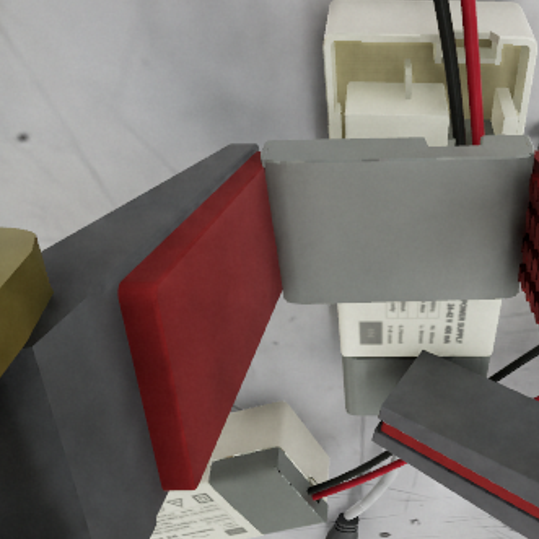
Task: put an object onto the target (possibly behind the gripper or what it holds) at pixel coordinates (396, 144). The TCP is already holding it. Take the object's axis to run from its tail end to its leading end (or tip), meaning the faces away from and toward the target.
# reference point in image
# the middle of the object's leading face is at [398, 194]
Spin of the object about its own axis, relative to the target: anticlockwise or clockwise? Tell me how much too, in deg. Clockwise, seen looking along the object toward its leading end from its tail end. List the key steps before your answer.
Across its leading end, its midline runs from [297, 197] to [499, 192]
Matched to the target, that would run from [296, 193] to [499, 196]
So it's rolled about 2° anticlockwise
Final answer: 2 deg anticlockwise
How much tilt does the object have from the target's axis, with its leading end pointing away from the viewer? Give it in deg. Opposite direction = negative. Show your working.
Leading end at [398, 194]
10 mm back along its center line: [399, 221]
If it were straight, that would be at [399, 228]
The difference has a component of 6.5 px toward the viewer
At about 5.02 px/mm, that's 6.5 / 5.02 = 1.3 mm
Its tail end leans asin(1.3 / 10) = 7° that way, so its leading end points away from the viewer
Final answer: 7
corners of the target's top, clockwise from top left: [343, 112], [450, 114], [445, 174], [346, 173]
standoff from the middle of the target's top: 18.2 mm
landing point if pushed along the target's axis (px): [397, 142]
